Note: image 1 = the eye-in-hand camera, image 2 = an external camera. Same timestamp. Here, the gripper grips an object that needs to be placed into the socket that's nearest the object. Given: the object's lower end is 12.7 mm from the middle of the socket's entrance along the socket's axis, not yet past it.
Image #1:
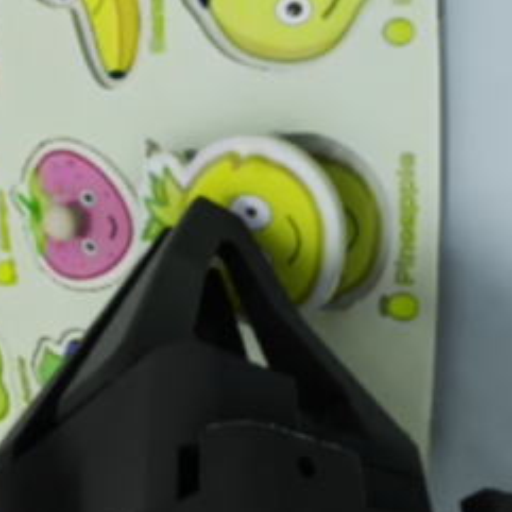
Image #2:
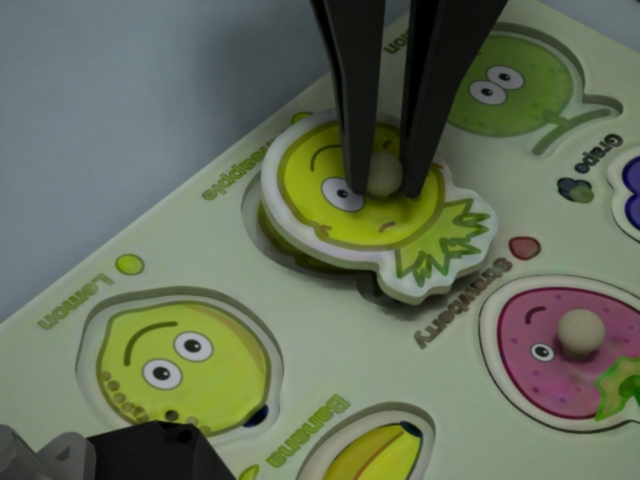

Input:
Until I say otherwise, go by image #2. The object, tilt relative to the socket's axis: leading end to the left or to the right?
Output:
Left
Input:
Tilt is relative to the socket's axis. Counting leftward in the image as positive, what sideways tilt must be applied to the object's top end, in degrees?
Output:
6°
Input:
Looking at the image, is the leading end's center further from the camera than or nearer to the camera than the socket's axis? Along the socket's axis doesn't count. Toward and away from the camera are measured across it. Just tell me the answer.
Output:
Nearer
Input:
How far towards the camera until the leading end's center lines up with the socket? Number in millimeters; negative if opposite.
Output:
-6
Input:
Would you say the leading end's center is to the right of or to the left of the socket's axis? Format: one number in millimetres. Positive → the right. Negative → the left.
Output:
5
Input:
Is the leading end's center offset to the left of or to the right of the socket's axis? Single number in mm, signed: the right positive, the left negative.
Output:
5
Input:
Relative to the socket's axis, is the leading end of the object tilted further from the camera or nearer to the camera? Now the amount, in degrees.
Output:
Further, 6 deg
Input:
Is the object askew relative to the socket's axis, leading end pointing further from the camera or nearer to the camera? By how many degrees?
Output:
Further, 6 deg
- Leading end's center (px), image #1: (234, 230)
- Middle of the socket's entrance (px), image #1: (277, 226)
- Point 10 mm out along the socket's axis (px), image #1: (264, 236)
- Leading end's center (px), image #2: (377, 204)
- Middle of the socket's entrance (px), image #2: (357, 220)
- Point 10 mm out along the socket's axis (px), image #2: (359, 195)
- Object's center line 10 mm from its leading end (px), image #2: (383, 182)
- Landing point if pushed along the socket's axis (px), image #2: (373, 237)
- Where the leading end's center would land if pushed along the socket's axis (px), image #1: (253, 218)
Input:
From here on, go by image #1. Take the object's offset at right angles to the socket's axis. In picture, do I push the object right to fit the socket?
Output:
Yes
